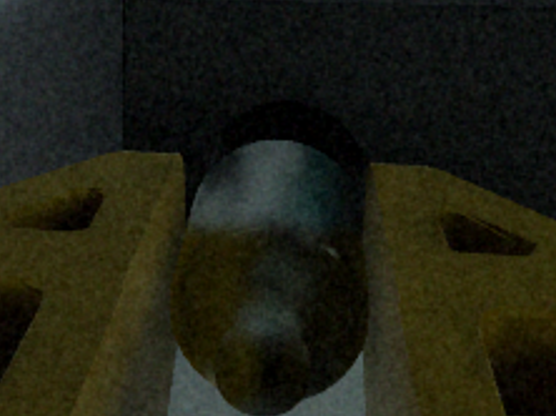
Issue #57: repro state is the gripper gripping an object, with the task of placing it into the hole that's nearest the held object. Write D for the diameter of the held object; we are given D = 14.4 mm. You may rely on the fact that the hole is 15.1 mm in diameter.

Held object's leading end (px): (279, 219)
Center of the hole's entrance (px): (286, 176)
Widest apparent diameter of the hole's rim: 156 px
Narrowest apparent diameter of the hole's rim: 150 px
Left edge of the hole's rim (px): (209, 168)
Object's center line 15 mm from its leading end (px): (268, 315)
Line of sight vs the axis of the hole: 19°
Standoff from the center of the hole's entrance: 17.6 mm
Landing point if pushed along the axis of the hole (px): (285, 150)
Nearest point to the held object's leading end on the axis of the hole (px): (281, 249)
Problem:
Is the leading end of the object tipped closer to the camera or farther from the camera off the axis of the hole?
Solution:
Closer
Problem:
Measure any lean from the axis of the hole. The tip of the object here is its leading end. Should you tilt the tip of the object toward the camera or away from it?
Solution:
away
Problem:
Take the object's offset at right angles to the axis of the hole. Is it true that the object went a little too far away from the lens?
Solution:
No
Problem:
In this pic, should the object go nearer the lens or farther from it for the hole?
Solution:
Farther
